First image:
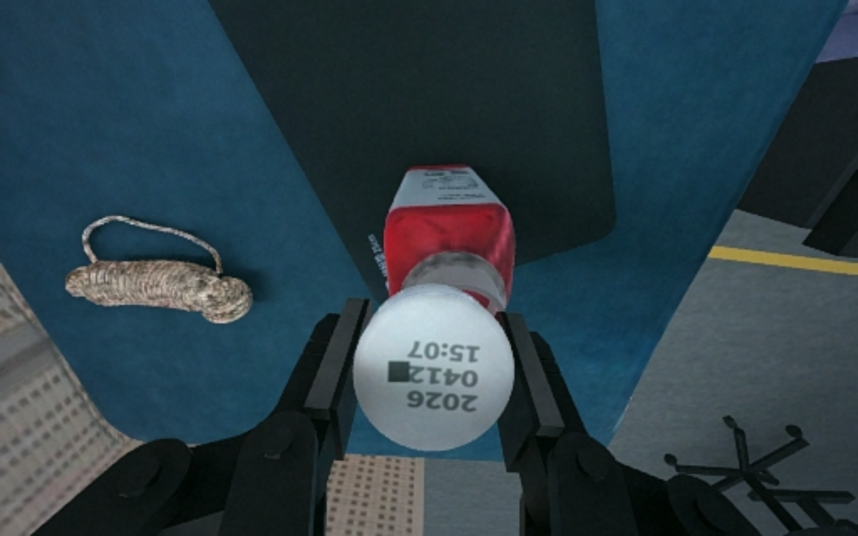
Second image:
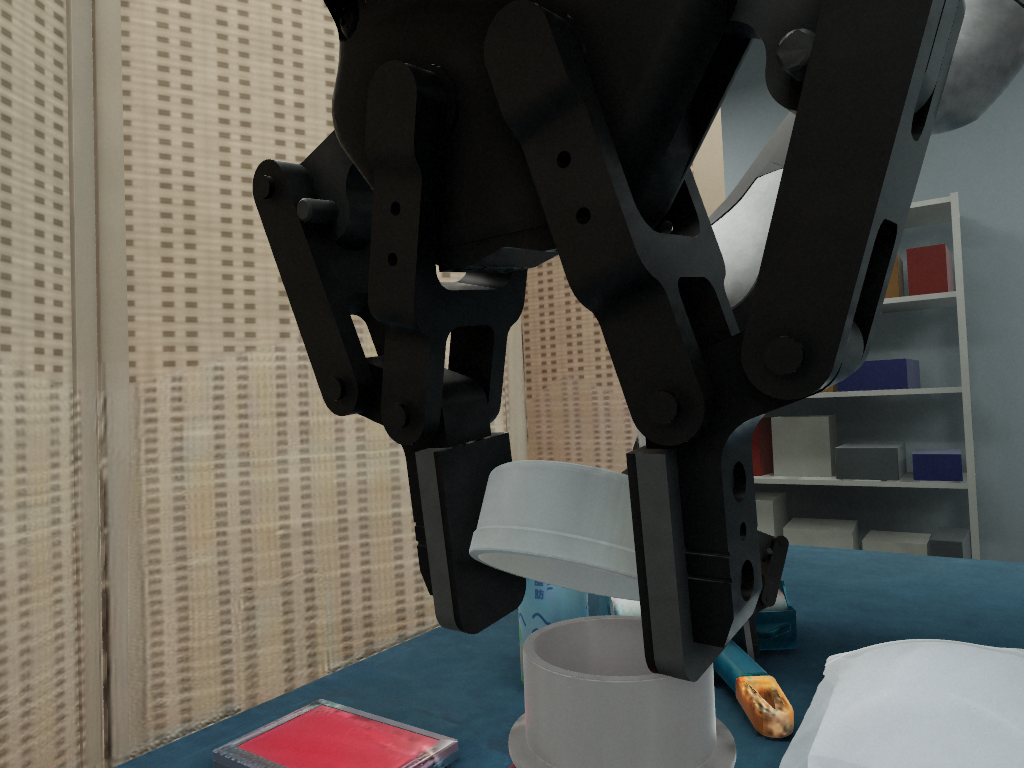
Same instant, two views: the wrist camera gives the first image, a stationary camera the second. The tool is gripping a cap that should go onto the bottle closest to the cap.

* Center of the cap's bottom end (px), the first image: (431, 351)
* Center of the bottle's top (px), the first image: (456, 328)
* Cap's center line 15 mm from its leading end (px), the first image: (434, 371)
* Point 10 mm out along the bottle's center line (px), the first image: (459, 350)
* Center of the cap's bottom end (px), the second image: (572, 578)
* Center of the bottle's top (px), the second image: (615, 643)
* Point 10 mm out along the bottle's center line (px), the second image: (613, 587)
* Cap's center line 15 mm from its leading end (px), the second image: (586, 501)
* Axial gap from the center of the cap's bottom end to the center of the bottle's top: 10.9 mm
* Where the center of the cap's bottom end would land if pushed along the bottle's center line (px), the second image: (574, 636)
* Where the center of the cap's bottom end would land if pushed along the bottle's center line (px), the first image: (431, 327)
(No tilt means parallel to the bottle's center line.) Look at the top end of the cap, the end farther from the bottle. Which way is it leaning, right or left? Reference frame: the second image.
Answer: Right
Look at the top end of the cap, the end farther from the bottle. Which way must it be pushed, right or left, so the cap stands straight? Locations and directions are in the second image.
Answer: Left
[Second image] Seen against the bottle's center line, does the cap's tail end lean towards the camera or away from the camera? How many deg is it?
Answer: Away, 21.4°
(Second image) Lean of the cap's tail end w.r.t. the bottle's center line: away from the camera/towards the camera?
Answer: Away
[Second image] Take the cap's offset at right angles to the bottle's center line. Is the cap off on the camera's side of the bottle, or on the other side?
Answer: the other side
